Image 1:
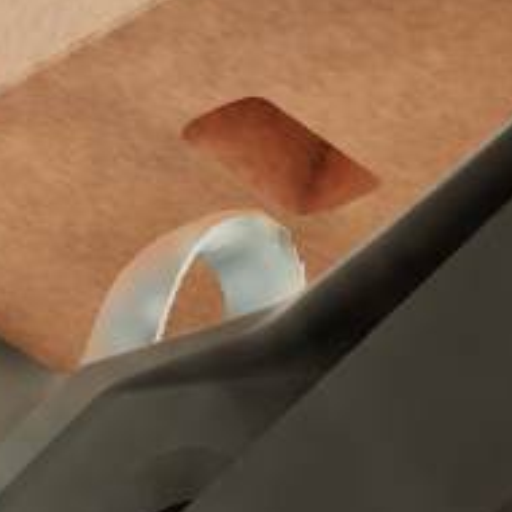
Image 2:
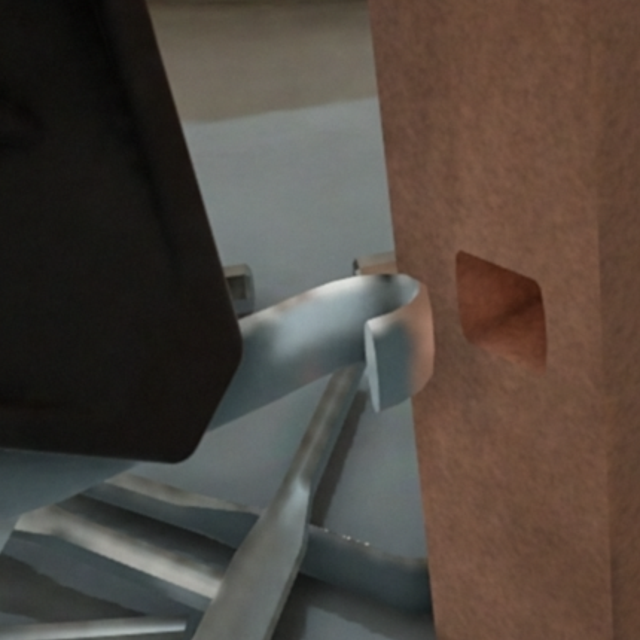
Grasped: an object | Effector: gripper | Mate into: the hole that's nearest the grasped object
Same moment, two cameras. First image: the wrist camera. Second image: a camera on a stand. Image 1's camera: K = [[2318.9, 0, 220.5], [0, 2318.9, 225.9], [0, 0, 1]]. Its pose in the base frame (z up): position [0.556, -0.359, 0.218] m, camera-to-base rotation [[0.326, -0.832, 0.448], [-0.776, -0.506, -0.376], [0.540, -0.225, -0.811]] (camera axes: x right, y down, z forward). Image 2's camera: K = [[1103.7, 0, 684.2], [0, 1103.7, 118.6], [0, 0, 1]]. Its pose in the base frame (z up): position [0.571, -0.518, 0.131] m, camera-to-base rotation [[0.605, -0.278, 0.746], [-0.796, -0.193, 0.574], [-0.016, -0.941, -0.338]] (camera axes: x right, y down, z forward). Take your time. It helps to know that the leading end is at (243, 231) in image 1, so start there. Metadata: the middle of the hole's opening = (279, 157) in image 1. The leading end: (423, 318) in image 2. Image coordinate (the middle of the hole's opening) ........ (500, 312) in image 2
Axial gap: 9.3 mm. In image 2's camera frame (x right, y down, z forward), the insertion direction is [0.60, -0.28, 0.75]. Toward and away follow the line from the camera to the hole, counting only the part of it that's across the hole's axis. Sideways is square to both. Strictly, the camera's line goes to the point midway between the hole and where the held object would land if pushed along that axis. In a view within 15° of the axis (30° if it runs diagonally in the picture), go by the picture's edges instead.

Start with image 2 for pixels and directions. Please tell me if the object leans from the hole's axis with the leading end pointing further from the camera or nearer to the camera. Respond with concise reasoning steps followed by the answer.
If it were straight, the object would be seen about 58° from end-on
It's seen about 60° from end-on
Its tail end leans 60 - 58 = 2° further from the camera, so its leading end points nearer to the camera
Answer: Nearer
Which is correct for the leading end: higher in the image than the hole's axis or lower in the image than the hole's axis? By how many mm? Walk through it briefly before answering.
Leading end at (423, 318), hole at (500, 312)
Gap along the axis ≈ 9.3 mm
Pushed straight in, it lands at (486, 285)
Its miss has a component of 30.4 px toward the top of the picture
Scale that way ≈ 8.59 px/mm
Offset = 30.4 / 8.59 = 3.5 mm
Answer: Higher, 3.5 mm
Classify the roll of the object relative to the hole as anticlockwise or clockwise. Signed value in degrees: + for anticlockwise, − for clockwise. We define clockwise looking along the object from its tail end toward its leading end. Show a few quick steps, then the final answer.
Across its leading end, its midline runs from (419, 274) to (427, 360)
Matched to the hole, that would run from (420, 275) to (426, 360)
So it's rolled about 1° anticlockwise
Answer: 1
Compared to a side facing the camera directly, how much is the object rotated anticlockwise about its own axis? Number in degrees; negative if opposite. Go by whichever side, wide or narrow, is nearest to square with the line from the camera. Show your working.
Across its leading end, its midline runs from (419, 274) to (427, 360)
Square to the camera, that would run from (405, 274) to (442, 362)
So it's rolled about 32° clockwise
Answer: -32
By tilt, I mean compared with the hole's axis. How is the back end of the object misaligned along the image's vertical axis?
Tilted up
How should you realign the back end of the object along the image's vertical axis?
Tilt it down
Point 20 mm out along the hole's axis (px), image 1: (200, 365)
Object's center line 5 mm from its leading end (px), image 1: (220, 281)
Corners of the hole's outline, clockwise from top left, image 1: (170, 129), (253, 90), (391, 186), (303, 220)
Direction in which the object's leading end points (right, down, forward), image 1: [0.36, -0.79, 0.50]
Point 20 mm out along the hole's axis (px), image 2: (358, 391)
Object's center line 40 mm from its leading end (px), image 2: (32, 490)
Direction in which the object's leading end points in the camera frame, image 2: [0.66, -0.23, 0.72]
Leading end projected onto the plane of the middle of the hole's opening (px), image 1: (280, 135)
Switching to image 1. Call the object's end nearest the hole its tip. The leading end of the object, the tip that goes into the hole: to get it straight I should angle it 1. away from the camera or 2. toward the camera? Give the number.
2
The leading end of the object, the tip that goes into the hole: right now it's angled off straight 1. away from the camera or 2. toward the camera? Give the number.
1
